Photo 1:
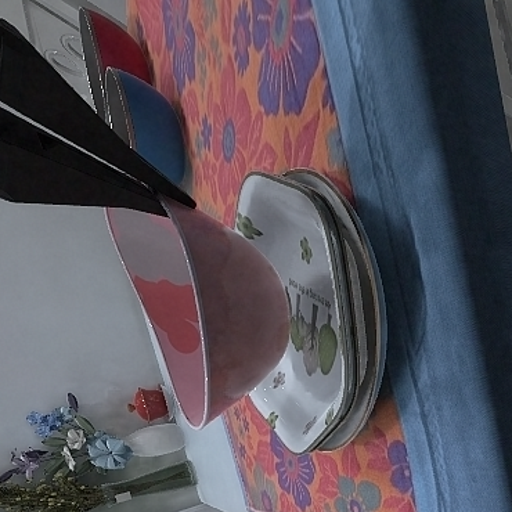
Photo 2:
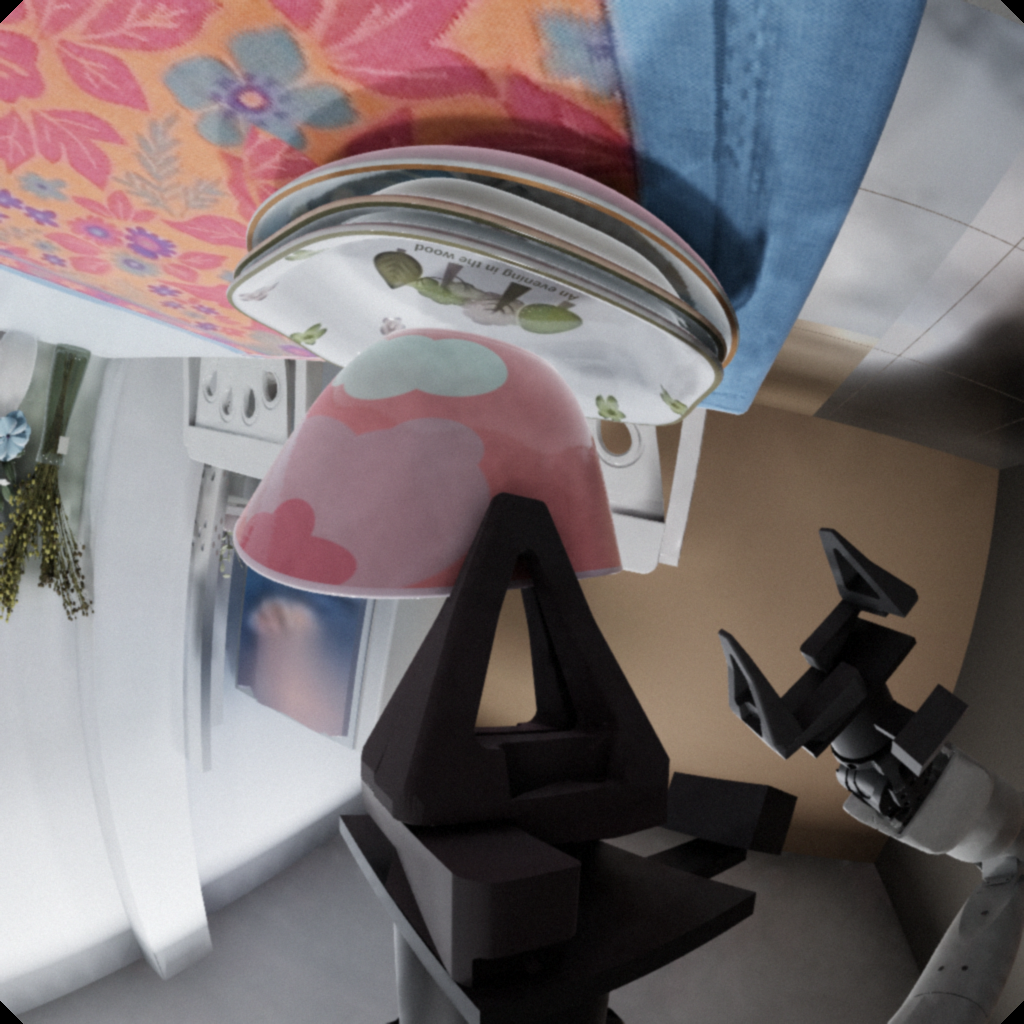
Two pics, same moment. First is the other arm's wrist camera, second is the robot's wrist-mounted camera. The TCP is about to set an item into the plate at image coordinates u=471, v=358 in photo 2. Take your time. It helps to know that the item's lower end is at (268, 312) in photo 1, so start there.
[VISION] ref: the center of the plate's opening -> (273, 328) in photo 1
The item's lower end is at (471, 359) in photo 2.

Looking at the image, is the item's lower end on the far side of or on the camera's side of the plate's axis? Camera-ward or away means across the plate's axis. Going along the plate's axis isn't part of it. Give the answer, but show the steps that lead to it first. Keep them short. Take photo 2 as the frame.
Photo 2: leading end at (471, 359), plate at (471, 358)
Photo 1: leading end at (268, 312), plate at (273, 328)
Let g be the gap along the axis, d the offset away from photo 2's camera, and s the offset to the right in photo 2
s ≈ 0.3 mm
In photo 2 it looks 0.6 mm out along the axis: 0.97 g + 0.26 d = 0.6
In photo 1 it looks -11.0 mm across the axis (down is positive): 0.98 d + 0.19 s = -11.0
Solving: g = 3.6 mm, d = -11.3 mm
Answer: Camera's side
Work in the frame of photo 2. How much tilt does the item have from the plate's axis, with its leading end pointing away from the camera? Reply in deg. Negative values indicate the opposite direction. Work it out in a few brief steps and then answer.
If it were straight, the item would be seen about 75° from end-on
It's seen about 75° from end-on
Its tail end leans 75 - 75 = 0°
Answer: 0
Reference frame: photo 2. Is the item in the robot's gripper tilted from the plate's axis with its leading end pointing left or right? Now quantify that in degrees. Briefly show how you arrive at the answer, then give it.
Leading end at (471, 359)
50 mm back along its center line: (443, 486)
If it were straight, that would be at (441, 486)
The difference has a component of 1.9 px right
At about 2.64 px/mm, that's 1.9 / 2.64 = 0.7 mm
Its tail end leans asin(0.7 / 50) = 1° that way, so its leading end points left
Answer: 1° left
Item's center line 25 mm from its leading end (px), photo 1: (234, 313)
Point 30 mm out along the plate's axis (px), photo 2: (454, 428)
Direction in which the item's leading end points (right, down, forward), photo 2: [0.20, -0.98, -0.03]
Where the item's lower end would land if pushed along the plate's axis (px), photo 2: (473, 351)
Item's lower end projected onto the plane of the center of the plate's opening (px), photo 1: (273, 312)
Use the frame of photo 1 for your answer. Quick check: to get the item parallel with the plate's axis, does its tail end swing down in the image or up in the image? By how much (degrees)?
0°
